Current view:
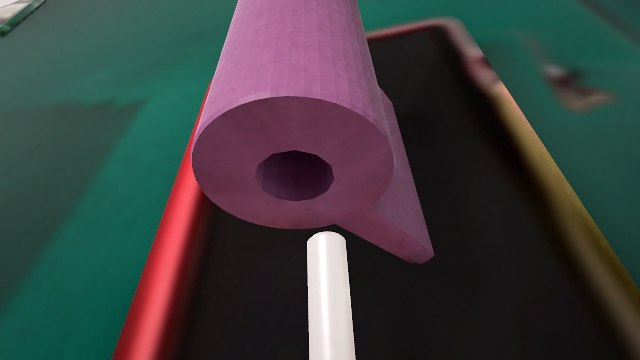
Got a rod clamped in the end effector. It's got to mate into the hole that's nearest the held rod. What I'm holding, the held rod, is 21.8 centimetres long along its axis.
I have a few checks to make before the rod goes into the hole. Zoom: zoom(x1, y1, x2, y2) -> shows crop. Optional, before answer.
zoom(170, 70, 410, 310)
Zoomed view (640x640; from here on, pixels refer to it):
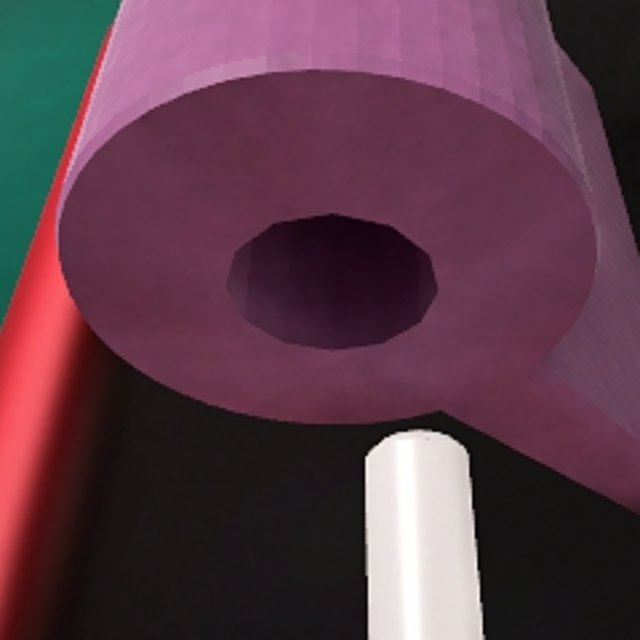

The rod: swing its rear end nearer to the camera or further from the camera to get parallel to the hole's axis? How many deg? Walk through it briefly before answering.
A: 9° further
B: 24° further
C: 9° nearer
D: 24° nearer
If it were straight, the rod would be seen about 61° from end-on
It's seen about 70° from end-on
Its rear end leans 70 - 61 = 9° further from the camera, so its leading end points nearer to the camera
=> C

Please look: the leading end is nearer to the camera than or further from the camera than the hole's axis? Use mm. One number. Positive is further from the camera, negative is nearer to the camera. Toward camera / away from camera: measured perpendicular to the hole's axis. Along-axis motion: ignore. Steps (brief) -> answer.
Leading end at (416, 443), hole at (333, 288)
Gap along the axis ≈ 3.2 mm
Pushed straight in, it lands at (413, 385)
Its miss has a component of 97.2 px further from the camera
Scale that way ≈ 13.23 px/mm
Offset = 97.2 / 13.23 = 7.3 mm
=> 7.3
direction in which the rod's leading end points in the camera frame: [-0.04, -0.86, 0.50]
